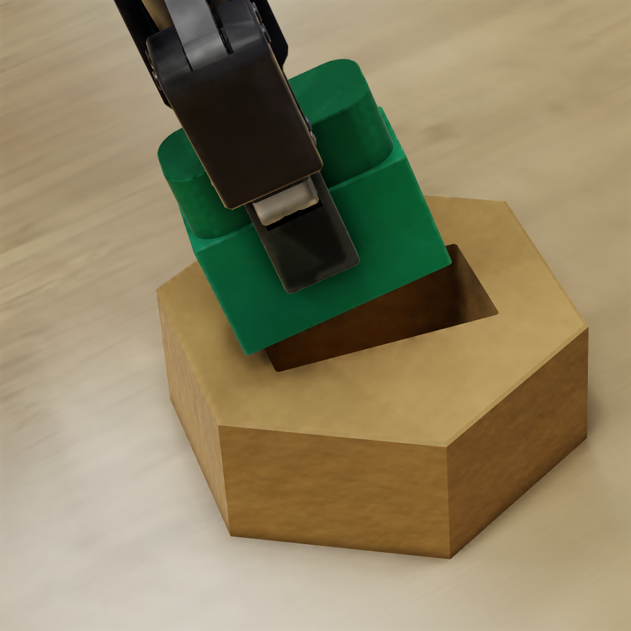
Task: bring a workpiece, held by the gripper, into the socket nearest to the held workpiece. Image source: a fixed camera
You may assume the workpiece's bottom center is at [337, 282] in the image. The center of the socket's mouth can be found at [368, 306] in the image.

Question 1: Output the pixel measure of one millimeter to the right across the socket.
3.5
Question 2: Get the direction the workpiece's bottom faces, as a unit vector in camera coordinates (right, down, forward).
[0.36, 0.75, 0.56]
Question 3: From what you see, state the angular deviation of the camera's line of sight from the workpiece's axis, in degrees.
57
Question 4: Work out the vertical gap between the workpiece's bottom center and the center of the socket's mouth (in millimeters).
13.5
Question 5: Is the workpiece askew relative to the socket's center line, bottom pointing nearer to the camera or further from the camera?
nearer
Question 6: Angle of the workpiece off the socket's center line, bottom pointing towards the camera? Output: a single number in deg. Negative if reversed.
+4
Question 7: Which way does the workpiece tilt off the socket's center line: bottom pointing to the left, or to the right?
right
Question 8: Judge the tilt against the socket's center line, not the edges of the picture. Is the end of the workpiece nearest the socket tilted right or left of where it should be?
right
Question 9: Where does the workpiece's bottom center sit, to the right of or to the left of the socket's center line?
left
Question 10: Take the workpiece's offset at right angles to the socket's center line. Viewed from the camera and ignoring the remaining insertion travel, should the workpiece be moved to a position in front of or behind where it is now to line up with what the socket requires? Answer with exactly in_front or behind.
behind
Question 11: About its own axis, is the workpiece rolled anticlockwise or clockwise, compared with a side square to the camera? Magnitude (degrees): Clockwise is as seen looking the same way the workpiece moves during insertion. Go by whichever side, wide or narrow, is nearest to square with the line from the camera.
1° clockwise
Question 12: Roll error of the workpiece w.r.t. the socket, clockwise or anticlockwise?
clockwise
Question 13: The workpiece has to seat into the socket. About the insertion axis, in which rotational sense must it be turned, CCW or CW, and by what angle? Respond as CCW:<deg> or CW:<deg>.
CCW:5
